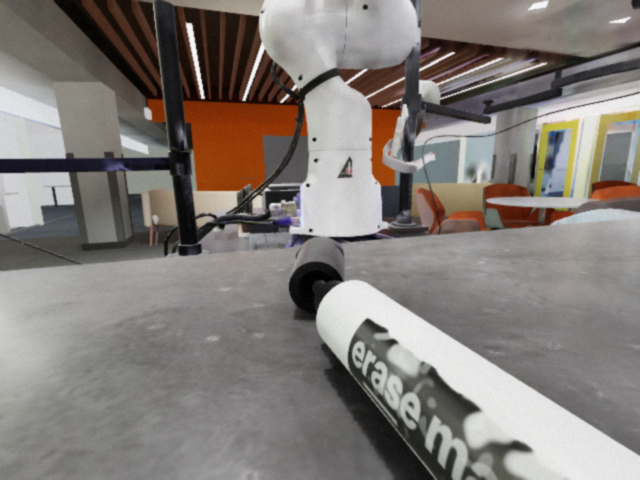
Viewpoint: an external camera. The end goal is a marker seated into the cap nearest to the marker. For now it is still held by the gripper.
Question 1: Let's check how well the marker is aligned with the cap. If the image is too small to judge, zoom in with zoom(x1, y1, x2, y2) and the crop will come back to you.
zoom(210, 200, 370, 360)
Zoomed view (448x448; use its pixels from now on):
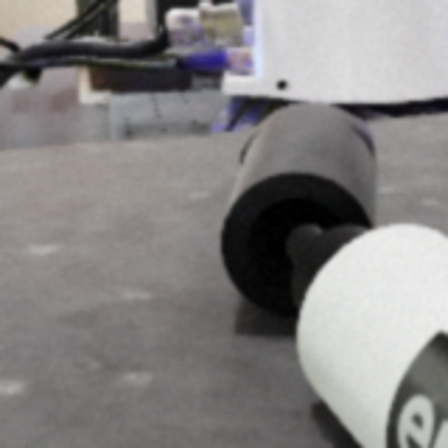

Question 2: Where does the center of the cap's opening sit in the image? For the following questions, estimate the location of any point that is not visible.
(297, 246)

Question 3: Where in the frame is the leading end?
(297, 237)

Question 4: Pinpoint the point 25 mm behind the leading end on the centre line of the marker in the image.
(415, 342)

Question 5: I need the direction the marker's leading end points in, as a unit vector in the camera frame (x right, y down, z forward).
[-0.37, -0.19, 0.91]

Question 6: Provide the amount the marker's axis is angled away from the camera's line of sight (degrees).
28 degrees

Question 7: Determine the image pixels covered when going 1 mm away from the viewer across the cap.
9.0

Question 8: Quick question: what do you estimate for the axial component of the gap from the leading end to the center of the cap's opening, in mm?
2.8 mm

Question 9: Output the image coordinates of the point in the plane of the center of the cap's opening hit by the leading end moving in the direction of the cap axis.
(299, 228)

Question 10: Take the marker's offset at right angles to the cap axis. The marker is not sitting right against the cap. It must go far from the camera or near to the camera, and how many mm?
Far from the camera, by 2.0 mm.

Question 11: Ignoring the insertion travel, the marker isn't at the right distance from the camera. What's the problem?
It's too close to the camera.

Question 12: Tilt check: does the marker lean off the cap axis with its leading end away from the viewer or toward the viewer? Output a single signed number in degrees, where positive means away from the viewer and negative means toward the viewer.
5

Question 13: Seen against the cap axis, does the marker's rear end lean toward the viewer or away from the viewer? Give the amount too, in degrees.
Toward, 5 degrees

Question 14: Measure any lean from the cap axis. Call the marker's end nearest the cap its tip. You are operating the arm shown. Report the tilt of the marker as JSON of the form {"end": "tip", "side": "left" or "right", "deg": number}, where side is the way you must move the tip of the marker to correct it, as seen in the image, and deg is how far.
{"end": "tip", "side": "right", "deg": 24}

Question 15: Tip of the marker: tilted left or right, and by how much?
Left by 24°

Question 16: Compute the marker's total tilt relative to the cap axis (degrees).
24 degrees
